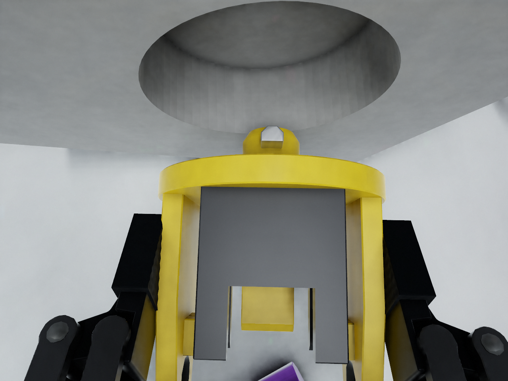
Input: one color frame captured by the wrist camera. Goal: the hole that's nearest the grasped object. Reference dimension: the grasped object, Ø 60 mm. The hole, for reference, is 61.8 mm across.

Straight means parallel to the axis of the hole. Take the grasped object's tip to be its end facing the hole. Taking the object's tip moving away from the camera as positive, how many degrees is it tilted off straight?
-1.7°
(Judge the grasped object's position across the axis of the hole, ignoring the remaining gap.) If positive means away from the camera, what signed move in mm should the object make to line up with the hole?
-14.2 mm
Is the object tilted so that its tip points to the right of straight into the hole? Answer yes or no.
yes
